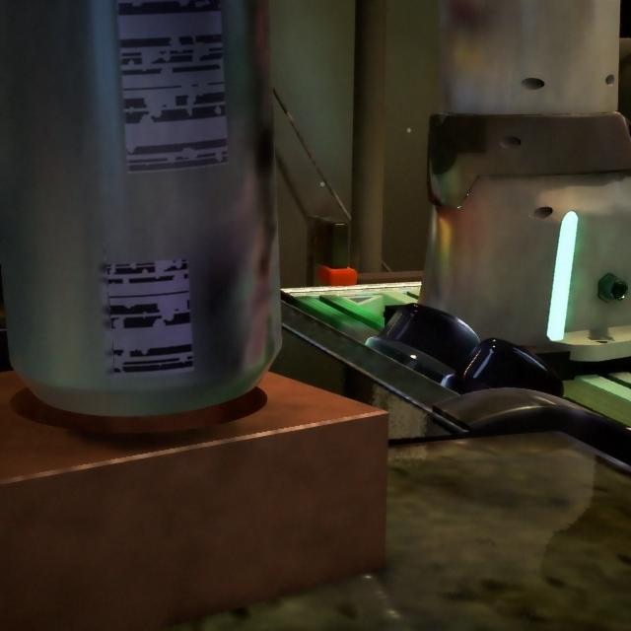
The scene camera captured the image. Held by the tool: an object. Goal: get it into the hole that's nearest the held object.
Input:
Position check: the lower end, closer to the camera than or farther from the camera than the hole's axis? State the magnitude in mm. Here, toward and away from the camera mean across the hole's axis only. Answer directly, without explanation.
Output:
23.7 mm closer
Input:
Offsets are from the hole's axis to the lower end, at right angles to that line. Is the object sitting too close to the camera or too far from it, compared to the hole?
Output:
Too close
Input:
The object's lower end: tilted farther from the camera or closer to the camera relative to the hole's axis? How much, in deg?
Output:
4° farther
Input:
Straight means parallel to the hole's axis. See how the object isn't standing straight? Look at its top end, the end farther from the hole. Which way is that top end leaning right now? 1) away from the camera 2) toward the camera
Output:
2
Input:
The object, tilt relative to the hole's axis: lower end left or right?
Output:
Right
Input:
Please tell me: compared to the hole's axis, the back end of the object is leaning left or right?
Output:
Left
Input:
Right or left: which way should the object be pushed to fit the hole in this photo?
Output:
It should be pushed to the left.
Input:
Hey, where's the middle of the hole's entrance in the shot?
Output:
(140, 398)
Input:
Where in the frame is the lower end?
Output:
(149, 379)
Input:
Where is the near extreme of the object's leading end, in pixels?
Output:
(150, 418)
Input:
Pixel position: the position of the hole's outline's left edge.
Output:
(9, 400)
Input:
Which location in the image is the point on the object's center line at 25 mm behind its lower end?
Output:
(142, 265)
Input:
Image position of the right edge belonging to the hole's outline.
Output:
(267, 395)
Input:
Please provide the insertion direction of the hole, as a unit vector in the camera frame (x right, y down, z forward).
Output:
[-0.01, 0.98, 0.18]
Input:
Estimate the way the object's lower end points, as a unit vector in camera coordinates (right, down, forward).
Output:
[0.03, 0.97, 0.26]
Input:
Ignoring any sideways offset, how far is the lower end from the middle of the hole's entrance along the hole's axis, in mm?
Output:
10.1 mm
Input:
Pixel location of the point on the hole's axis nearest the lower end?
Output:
(139, 355)
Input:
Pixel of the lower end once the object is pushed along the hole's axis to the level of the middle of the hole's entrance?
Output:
(150, 425)
